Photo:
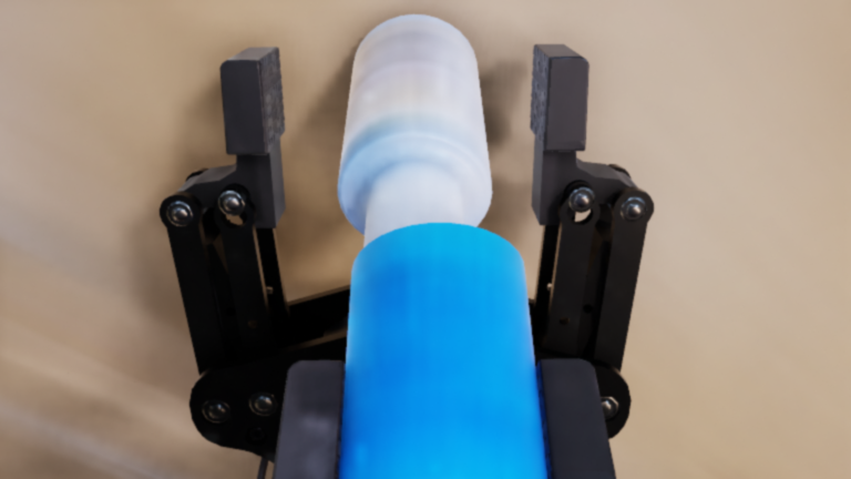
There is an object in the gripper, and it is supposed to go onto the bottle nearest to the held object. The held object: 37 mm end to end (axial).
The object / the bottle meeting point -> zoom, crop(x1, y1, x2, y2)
crop(250, 109, 620, 479)
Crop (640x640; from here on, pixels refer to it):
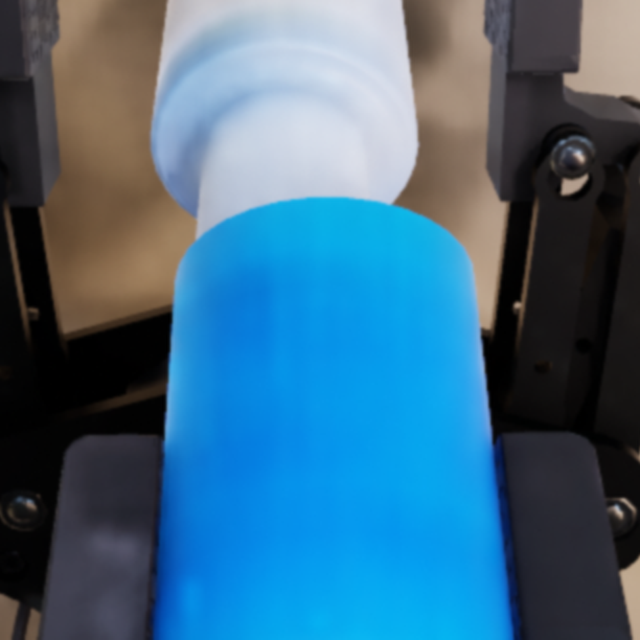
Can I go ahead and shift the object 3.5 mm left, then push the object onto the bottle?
Not yet. Swing the object's tail end 10 deg to the near side, pivoting on its leading end. Then make that move, and push it straight on.
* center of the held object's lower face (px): (324, 289)
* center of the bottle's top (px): (284, 268)
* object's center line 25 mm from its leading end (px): (330, 565)
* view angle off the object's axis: 56 deg
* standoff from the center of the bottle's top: 2.9 mm
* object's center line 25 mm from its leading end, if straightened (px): (332, 535)
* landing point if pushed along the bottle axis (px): (324, 266)
